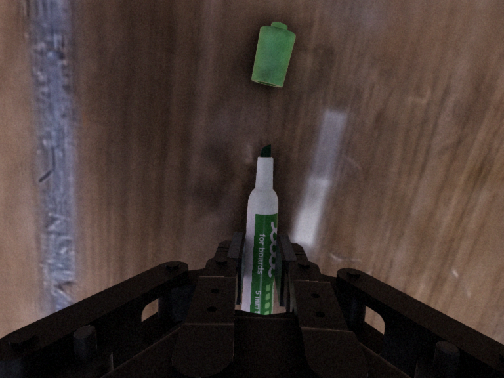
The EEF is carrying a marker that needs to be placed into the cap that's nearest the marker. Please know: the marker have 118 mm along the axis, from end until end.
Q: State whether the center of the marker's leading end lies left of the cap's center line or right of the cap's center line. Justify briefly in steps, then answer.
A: Leading end at [267, 144], cap at [266, 83]
Gap along the axis ≈ 28.4 mm
Pushed straight in, it lands at [281, 86]
Its miss has a component of 14.8 px right
Scale that way ≈ 2.06 px/mm
Offset = 14.8 / 2.06 = 7.2 mm
=> right
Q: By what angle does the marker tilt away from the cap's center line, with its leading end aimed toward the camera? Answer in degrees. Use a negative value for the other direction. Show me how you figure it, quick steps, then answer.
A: If it were straight, the marker would be seen about 97° from end-on
It's seen about 89° from end-on
Its tail end leans 97 - 89 = 8° toward the camera, so its leading end points away from the camera
=> -8
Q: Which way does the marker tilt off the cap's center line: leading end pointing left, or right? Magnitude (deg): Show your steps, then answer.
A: Leading end at [267, 144]
50 mm back along its center line: [262, 238]
If it were straight, that would be at [247, 231]
The difference has a component of 15.6 px right
At about 1.82 px/mm, that's 15.6 / 1.82 = 8.6 mm
Its tail end leans asin(8.6 / 50) = 10° that way, so its leading end points left
=> left, 10°
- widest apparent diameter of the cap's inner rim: 20 px
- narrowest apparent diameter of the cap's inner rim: 2 px
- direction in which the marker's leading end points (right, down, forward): [0.05, -0.99, -0.15]
